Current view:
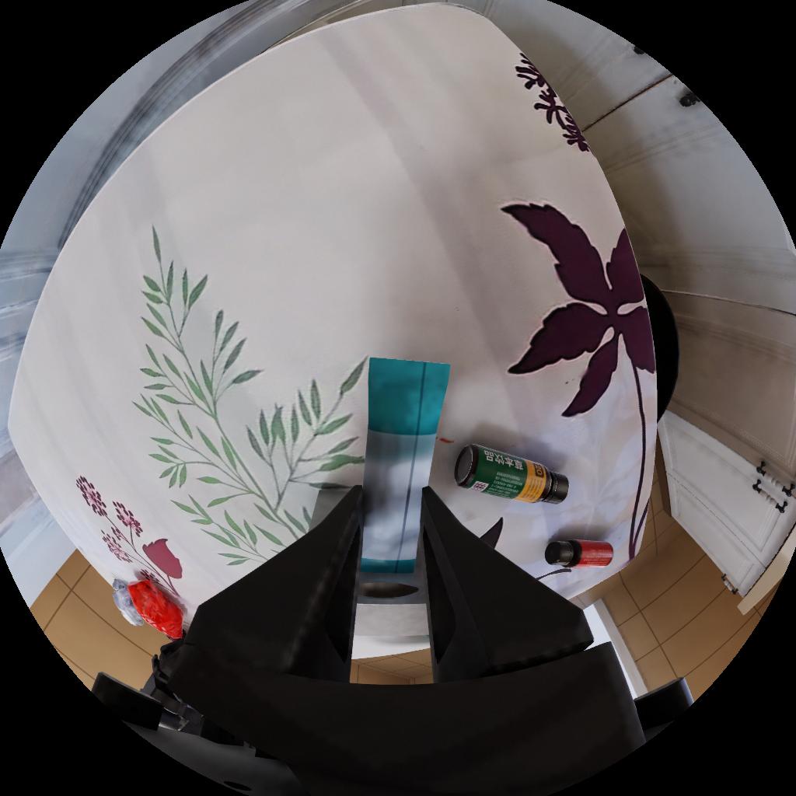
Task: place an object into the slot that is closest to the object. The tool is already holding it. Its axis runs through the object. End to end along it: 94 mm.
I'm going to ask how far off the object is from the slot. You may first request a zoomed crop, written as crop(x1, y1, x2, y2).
crop(250, 400, 510, 660)
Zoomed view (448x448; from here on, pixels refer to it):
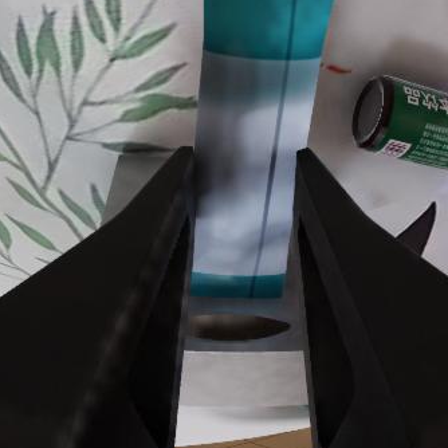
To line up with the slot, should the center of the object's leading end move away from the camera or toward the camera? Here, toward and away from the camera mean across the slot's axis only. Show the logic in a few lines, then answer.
Leading end at (233, 296), slot at (229, 327)
Gap along the axis ≈ 0.8 mm
Pushed straight in, it lands at (232, 298)
Its miss has a component of 29.0 px away from the camera
Scale that way ≈ 3.05 px/mm
Offset = 29.0 / 3.05 = 9.5 mm
Final answer: toward
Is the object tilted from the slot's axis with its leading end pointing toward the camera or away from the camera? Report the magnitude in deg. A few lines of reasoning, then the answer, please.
Leading end at (233, 296)
50 mm back along its center line: (252, 141)
If it were straight, that would be at (245, 151)
The difference has a component of 10.8 px away from the camera
At about 2.91 px/mm, that's 10.8 / 2.91 = 3.7 mm
Its rear end leans asin(3.7 / 50) = 4° that way, so its leading end points toward the camera
Final answer: toward, 4°
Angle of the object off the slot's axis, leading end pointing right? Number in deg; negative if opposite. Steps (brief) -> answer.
Leading end at (233, 296)
50 mm back along its center line: (252, 141)
If it were straight, that would be at (245, 151)
The difference has a component of 6.6 px right
At about 4.91 px/mm, that's 6.6 / 4.91 = 1.3 mm
Its rear end leans asin(1.3 / 50) = 1° that way, so its leading end points left
Final answer: -1
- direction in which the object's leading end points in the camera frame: [-0.10, 0.96, 0.27]
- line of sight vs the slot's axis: 32°
